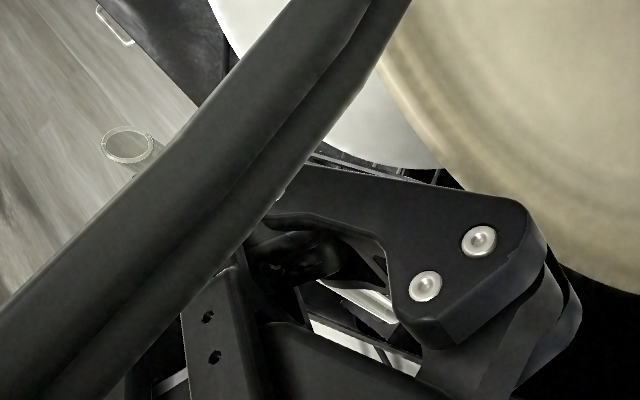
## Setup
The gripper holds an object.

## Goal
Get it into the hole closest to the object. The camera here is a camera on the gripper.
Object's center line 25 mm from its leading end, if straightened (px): [375, 302]
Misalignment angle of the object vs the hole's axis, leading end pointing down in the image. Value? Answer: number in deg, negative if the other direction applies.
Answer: -0.9
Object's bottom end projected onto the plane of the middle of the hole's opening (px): [393, 314]
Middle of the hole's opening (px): [382, 308]
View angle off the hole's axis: 23.2°
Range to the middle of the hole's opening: 33.5 cm
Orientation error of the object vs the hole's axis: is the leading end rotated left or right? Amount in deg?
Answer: 0.3° left
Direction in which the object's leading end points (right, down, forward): [0.41, 0.35, 0.84]
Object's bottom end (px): [392, 314]
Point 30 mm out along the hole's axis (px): [361, 294]
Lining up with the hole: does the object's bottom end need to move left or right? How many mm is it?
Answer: 5.5 mm left
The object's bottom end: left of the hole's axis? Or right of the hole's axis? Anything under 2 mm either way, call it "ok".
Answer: Right
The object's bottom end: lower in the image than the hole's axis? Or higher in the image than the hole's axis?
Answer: Lower
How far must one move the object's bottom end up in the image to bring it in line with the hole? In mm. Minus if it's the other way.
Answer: +3.5
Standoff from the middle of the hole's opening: 0.1 mm
